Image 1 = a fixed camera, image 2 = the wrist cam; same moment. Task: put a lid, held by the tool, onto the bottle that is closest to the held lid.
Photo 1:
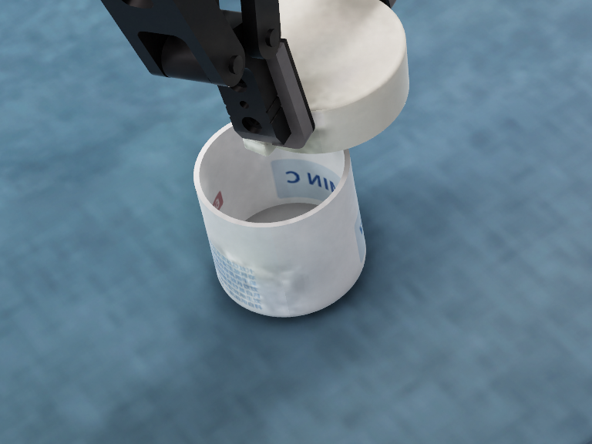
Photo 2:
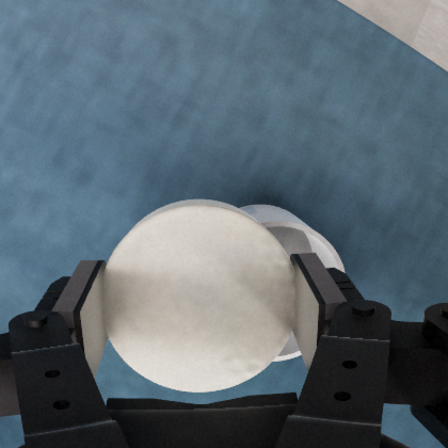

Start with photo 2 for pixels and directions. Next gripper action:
Shift the lid 21.9 mm right and 14.4 mm away from the camera. Then slide it straight on.
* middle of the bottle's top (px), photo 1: x=271, y=166
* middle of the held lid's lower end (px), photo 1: x=323, y=91
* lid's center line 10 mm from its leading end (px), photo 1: x=319, y=68
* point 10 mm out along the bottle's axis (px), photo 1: x=266, y=144
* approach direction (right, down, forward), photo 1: [0.13, 0.64, 0.76]
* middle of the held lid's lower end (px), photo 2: x=198, y=285
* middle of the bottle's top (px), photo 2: x=275, y=293
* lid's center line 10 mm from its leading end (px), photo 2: x=199, y=295
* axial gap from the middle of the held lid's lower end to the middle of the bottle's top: 10.4 mm
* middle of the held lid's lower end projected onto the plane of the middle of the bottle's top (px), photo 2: x=197, y=276
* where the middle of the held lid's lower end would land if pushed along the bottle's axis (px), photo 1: x=327, y=115
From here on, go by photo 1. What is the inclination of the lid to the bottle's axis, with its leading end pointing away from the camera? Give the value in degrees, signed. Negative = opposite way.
-1
